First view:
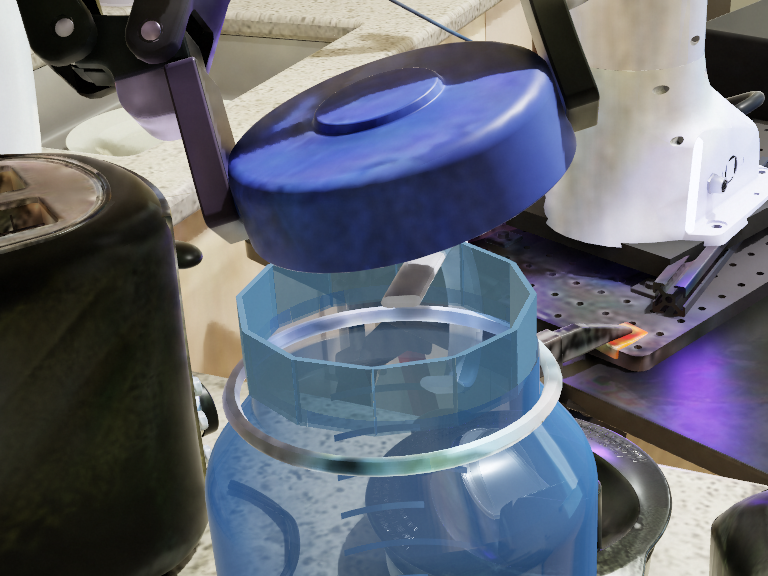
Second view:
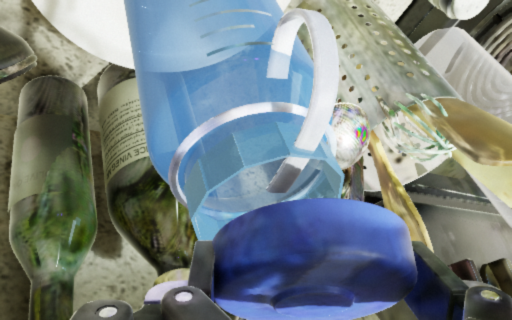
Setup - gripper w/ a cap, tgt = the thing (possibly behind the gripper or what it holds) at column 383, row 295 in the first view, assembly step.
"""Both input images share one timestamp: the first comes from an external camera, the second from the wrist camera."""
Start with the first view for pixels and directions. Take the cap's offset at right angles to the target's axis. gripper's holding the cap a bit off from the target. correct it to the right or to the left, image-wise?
to the left
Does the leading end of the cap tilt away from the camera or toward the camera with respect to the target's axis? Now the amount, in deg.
Away, 4°
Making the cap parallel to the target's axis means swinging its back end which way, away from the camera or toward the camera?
Away
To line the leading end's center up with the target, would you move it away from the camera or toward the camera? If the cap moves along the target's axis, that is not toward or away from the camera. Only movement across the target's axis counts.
Toward
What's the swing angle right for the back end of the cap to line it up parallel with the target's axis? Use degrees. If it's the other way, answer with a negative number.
15
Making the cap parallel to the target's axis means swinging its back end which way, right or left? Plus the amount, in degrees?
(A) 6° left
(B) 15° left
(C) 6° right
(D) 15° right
D
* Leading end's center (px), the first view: (412, 188)
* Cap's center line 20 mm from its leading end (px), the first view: (384, 106)
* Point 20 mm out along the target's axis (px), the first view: (379, 212)
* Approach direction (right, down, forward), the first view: [0.05, 0.90, 0.44]
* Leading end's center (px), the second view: (309, 244)
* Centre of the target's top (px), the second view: (270, 208)
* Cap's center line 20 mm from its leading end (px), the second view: (314, 297)
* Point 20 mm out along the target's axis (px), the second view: (285, 250)
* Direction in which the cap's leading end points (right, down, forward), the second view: [-0.02, -0.80, 0.60]
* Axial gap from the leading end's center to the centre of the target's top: 22.8 mm
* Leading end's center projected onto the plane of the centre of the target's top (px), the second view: (289, 197)
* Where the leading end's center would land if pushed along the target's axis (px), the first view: (416, 282)
